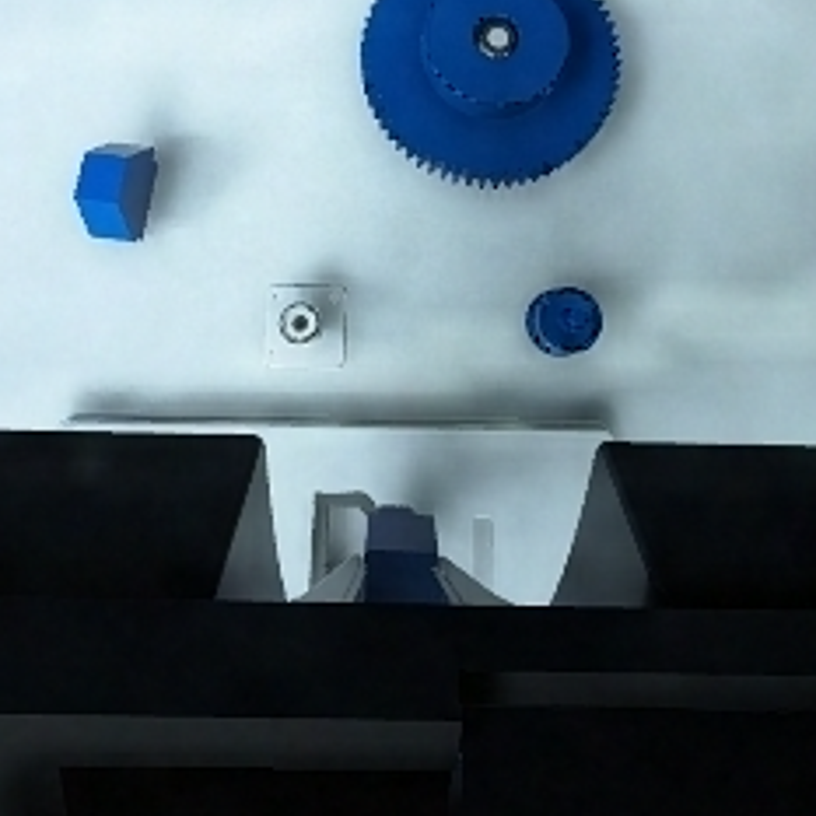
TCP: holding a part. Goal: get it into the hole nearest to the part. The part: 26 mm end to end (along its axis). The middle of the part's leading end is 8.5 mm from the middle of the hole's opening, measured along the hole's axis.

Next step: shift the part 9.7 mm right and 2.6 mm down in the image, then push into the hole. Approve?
Not yet. That move goes the wrong way. Tilt the part's back end 10.3° up in the image, pivoting on its leading end. Shift the part 9.7 mm left and 2.6 mm down in the image. Then guide it straight in.
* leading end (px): [397, 551]
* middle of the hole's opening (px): [348, 556]
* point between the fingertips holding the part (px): [393, 578]
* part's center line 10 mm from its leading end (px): [397, 574]
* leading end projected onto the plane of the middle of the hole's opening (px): [396, 541]
